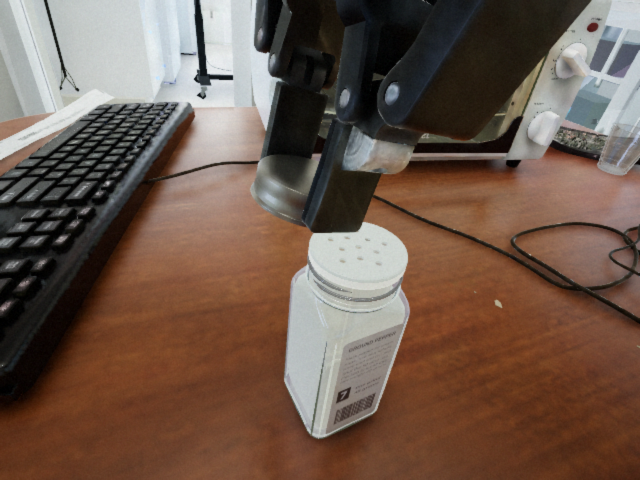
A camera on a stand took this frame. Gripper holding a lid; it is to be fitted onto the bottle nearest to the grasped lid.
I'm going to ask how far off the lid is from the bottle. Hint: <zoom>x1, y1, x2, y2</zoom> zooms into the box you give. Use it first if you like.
<zoom>150, 100, 480, 430</zoom>
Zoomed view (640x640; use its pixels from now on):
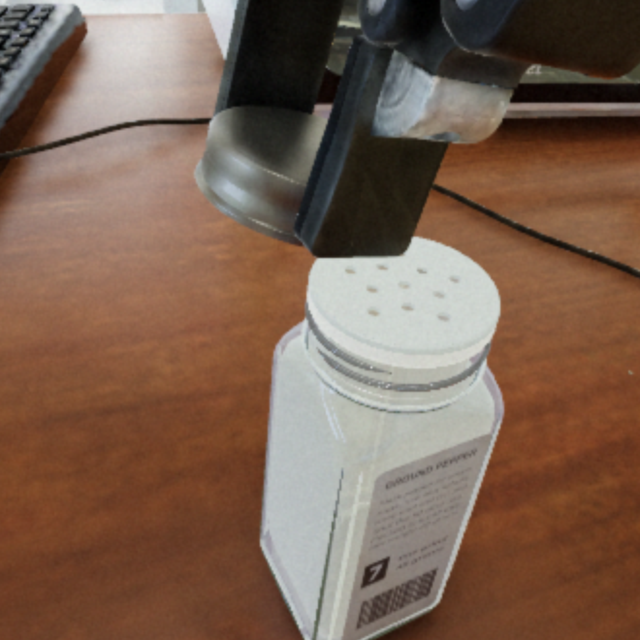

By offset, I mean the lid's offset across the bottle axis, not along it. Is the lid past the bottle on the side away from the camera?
Yes

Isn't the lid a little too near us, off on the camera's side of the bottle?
No

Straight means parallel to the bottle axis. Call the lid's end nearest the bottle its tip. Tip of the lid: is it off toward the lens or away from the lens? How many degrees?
Toward the lens, 7°

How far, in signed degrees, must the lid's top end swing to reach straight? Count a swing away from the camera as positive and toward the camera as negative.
-7°

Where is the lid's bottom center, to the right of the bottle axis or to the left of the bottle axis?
Left

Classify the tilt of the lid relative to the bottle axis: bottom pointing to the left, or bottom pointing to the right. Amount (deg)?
Left, 10°

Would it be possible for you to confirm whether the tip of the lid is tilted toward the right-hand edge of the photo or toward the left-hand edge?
It is tilted toward the left-hand edge.
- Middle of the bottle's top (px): (404, 284)
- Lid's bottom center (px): (300, 198)
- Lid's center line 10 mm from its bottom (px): (313, 154)
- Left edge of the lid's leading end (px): (197, 166)
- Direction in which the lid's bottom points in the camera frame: [-0.28, 0.84, 0.47]
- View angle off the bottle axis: 54°
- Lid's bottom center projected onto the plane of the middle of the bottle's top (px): (297, 240)
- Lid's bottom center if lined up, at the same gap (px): (413, 241)
